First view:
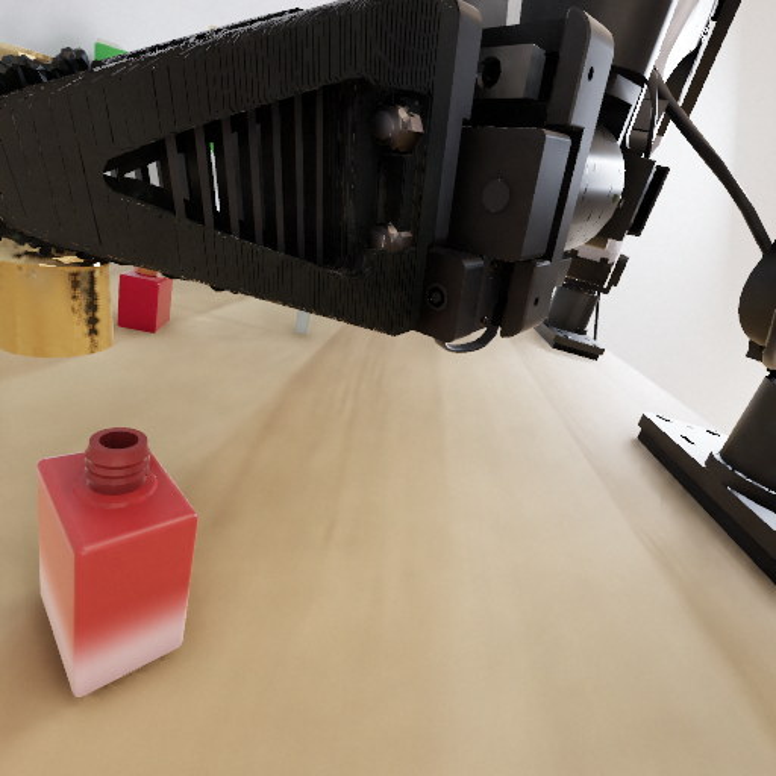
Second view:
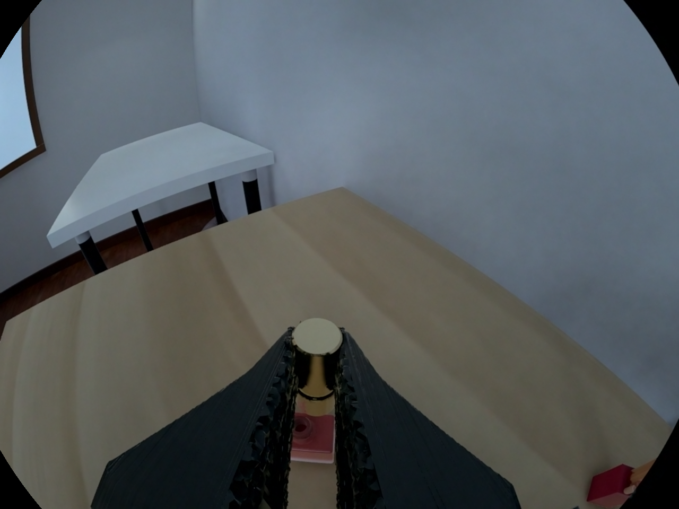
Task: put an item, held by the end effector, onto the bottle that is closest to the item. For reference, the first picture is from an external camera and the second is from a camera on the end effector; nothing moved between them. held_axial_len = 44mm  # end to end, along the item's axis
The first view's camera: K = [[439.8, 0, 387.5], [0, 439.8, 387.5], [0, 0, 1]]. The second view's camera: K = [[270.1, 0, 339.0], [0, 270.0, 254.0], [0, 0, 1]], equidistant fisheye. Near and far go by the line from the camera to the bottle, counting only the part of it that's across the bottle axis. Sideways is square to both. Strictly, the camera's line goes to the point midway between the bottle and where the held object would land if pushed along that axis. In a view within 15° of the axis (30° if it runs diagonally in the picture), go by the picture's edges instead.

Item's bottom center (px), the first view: (58, 341)
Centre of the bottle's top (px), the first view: (119, 439)
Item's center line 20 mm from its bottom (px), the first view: (46, 226)
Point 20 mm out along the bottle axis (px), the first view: (123, 345)
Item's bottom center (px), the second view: (316, 398)
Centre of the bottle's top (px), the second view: (299, 425)
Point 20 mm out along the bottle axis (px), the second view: (294, 412)
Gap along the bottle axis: 18 mm
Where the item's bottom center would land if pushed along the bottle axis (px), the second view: (318, 411)
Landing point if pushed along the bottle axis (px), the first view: (59, 426)

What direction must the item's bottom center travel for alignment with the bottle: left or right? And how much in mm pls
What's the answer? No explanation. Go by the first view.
10 mm right

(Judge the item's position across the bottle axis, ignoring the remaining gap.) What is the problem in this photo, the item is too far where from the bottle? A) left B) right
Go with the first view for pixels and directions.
A

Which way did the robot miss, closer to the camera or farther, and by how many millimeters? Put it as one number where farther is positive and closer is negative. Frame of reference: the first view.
+6 mm

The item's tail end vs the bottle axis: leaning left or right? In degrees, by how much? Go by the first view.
5° left
